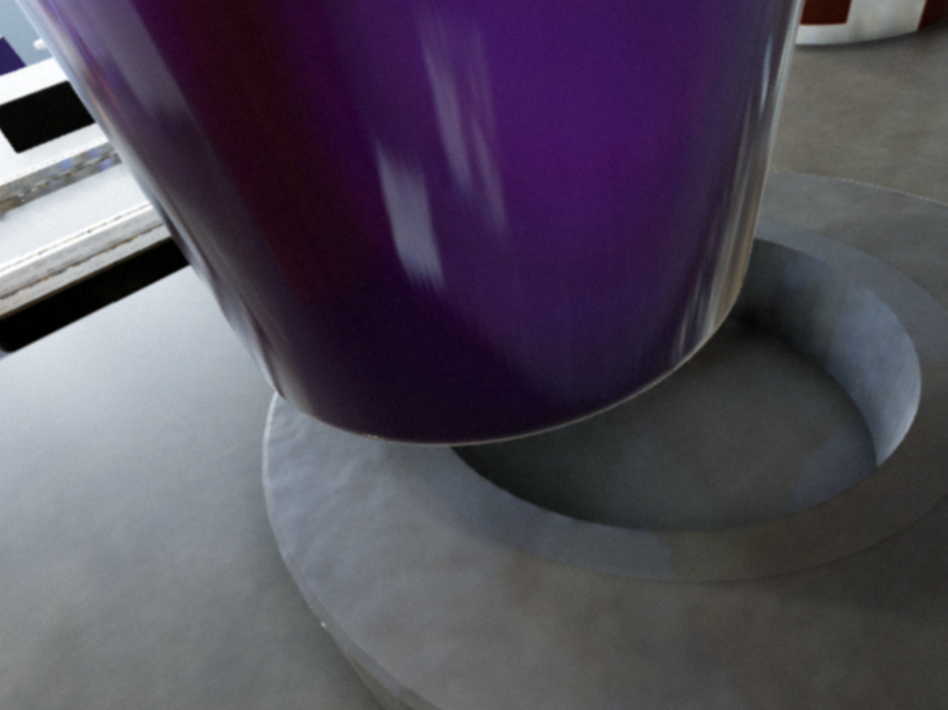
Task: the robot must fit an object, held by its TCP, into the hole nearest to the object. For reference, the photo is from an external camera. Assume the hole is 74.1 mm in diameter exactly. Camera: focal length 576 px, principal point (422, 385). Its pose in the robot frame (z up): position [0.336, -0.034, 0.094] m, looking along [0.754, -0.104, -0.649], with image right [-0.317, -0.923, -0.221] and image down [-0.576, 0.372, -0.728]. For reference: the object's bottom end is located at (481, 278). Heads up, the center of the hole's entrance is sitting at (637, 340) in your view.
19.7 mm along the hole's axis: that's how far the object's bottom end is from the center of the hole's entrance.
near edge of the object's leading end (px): (463, 454)
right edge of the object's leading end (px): (729, 245)
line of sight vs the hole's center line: 51°
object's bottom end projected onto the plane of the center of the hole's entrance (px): (499, 377)
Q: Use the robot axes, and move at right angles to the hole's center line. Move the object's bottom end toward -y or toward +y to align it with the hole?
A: -y
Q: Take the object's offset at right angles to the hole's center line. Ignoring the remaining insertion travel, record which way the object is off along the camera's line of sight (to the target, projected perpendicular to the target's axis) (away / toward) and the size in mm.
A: Toward, 6.8 mm
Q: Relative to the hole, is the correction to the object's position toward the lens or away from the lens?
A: Away from the lens
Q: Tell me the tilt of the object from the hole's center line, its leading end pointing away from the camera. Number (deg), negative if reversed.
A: 1
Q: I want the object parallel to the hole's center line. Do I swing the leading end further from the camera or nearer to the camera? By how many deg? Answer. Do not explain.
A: nearer, 1°
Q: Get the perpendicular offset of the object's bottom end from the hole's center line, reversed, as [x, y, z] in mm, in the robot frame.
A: [-4.3, -23.6, 0.0]
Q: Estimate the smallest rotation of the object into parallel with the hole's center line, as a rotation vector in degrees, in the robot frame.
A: [1, 1, 0]
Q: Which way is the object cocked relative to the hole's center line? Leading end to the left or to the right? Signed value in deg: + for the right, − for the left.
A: 1
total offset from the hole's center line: 24.0 mm
